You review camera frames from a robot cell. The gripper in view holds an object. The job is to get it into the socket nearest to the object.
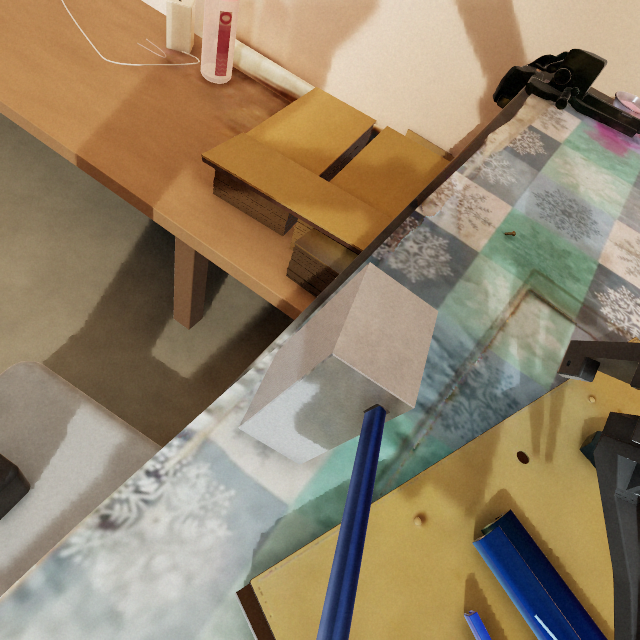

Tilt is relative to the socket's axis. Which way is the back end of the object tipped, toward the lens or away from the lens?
Toward the lens
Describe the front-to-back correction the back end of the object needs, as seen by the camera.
Leaning away from the camera
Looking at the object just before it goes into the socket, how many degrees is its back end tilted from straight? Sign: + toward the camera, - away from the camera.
+12°
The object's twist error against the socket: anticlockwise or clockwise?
The twist error is clockwise.
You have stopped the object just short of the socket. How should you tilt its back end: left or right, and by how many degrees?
Left, 5°
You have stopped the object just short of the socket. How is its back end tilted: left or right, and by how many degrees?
Right, 5°
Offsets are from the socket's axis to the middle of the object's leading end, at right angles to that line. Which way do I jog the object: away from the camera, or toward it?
away
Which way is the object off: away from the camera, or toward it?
toward
